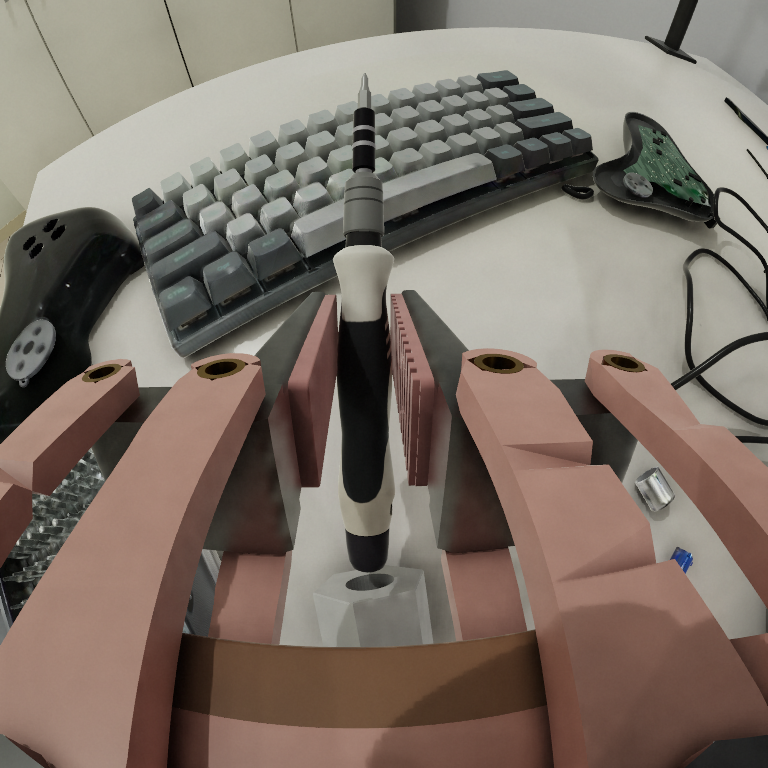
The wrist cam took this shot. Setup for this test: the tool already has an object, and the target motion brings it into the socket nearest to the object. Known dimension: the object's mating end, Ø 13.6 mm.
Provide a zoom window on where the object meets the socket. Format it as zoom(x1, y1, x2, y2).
zoom(270, 450, 470, 650)
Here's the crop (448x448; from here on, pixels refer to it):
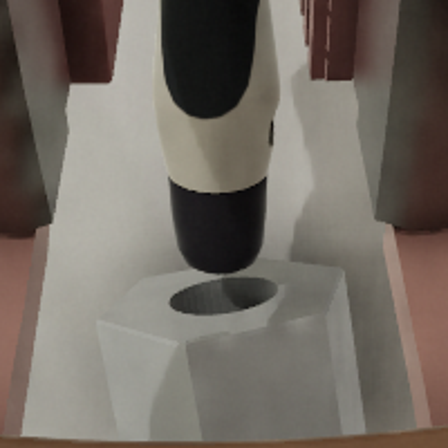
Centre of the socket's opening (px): (223, 295)
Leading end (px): (220, 262)
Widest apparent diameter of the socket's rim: 110 px
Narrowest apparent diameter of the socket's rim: 35 px
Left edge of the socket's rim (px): (167, 302)
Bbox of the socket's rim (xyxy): [169, 276, 278, 315]
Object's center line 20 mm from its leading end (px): (217, 135)
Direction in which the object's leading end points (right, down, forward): [0.01, 0.99, 0.11]
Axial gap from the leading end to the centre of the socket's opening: 5.7 mm
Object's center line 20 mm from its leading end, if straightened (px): (199, 125)
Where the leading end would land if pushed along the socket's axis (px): (226, 299)

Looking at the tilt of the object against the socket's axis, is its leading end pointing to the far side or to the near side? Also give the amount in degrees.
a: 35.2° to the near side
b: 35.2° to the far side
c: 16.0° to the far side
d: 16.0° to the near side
c

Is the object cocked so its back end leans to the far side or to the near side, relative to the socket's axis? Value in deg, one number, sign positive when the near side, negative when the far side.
+16.0

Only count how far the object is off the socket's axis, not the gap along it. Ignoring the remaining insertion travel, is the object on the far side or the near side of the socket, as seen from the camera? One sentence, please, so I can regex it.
It is on the near side.

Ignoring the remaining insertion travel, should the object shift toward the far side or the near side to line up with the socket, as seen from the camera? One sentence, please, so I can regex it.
It should shift toward the far side.

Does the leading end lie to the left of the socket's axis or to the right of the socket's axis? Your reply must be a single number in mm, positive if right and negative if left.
+0.3
